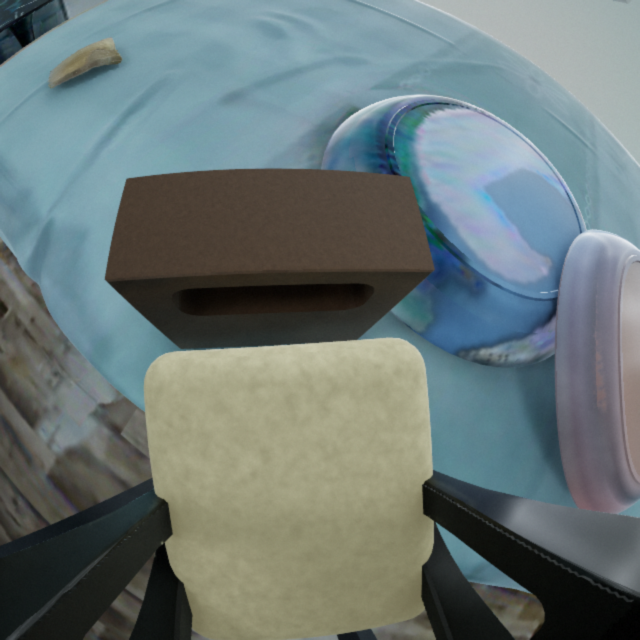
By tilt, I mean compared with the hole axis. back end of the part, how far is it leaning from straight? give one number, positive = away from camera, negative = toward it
+6.0°

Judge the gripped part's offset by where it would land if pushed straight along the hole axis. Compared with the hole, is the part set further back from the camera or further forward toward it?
Further forward

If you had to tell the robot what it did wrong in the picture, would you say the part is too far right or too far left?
I'd say it's too far right.

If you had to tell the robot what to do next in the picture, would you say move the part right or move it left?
I'd say move it left.
